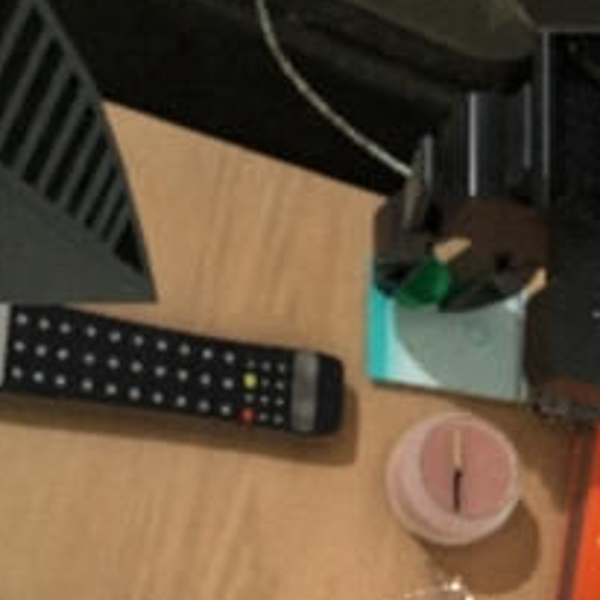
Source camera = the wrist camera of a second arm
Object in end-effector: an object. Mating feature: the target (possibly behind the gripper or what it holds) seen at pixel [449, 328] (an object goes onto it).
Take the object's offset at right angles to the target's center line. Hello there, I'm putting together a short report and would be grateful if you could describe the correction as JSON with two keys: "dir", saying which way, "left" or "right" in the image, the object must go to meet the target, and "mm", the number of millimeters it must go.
{"dir": "right", "mm": 23.1}
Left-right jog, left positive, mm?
-23.1 mm
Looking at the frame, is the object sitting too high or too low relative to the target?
Too high
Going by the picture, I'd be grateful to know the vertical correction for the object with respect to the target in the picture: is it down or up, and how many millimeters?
Down, 19.1 mm
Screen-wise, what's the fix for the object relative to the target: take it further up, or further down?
Take it further down on the screen.
